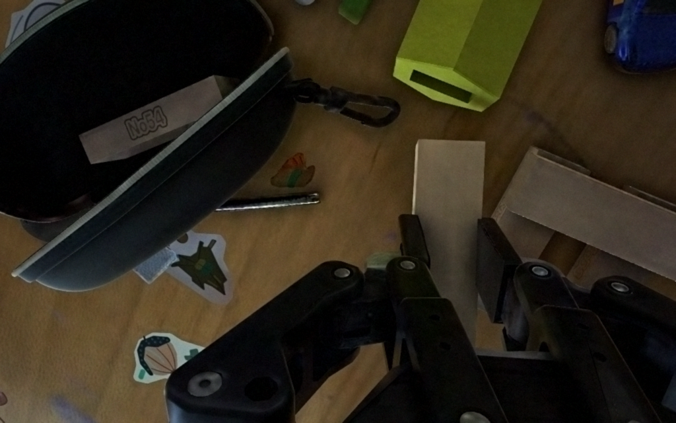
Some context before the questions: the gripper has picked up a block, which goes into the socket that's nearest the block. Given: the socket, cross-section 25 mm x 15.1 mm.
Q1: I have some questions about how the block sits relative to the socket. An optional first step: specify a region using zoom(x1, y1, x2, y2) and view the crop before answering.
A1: zoom(290, 0, 640, 350)
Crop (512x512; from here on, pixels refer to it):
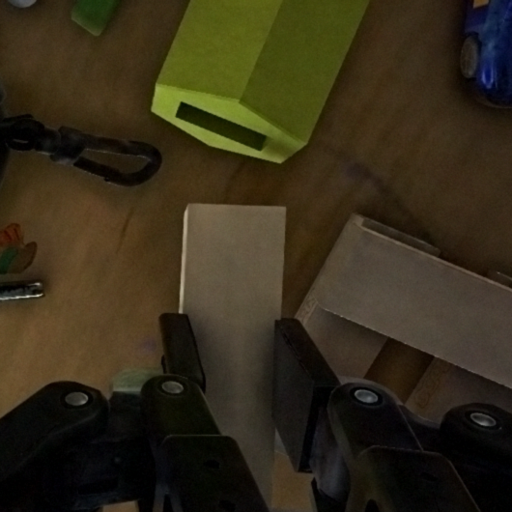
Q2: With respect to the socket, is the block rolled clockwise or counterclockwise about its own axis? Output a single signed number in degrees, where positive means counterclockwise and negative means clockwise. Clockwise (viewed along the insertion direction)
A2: 3
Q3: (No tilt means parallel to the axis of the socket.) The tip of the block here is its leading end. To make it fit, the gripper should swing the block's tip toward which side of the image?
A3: Right
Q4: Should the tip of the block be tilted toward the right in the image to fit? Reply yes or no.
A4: yes
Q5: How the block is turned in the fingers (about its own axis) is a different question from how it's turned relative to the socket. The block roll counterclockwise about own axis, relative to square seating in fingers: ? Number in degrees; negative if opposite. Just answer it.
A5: 4
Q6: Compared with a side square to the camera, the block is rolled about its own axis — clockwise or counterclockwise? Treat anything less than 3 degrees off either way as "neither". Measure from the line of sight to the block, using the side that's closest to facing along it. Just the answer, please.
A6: Clockwise
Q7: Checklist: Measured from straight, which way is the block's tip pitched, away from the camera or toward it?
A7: The tip is pitched 2° away from the camera.
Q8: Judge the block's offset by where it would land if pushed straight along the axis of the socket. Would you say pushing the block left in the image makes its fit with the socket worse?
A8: No
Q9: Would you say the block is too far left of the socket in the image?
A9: No
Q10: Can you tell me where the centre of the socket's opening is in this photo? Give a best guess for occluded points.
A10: (222, 127)
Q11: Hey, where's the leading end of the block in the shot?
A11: (232, 209)
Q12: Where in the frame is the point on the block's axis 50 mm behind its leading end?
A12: (223, 401)
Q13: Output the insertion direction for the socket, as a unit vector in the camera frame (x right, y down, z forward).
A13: [0.39, -0.92, -0.06]
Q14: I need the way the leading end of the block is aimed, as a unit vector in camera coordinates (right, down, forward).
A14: [0.06, -1.00, 0.03]
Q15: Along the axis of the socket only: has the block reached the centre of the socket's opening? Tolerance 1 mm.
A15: No
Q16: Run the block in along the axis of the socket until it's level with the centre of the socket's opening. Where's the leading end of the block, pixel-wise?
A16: (261, 143)
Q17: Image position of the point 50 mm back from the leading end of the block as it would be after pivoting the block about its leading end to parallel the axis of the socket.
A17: (157, 384)
